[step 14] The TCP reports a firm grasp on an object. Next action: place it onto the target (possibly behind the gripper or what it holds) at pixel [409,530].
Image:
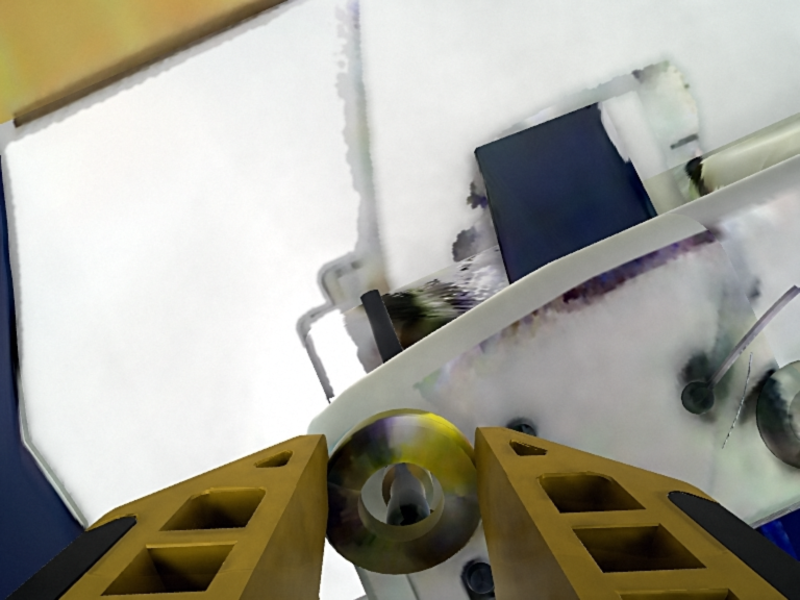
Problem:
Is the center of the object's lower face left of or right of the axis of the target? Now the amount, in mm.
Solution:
Left, 2 mm
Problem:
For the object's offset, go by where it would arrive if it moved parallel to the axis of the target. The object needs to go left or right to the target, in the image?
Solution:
Right
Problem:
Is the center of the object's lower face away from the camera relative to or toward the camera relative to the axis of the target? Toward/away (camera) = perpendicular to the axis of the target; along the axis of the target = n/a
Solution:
Toward
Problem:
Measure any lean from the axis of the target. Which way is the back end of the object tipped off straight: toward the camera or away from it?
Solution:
The back end is tipped away from the camera.
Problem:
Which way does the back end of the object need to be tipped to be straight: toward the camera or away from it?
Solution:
The back end needs to be tipped toward the camera.
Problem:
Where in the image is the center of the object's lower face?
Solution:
[399, 487]
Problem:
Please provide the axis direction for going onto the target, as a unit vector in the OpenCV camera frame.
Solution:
[0.00, 0.04, 1.00]
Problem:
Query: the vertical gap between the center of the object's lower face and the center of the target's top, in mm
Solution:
11 mm
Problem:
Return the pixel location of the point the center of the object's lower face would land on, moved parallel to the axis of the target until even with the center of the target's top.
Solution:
[399, 470]
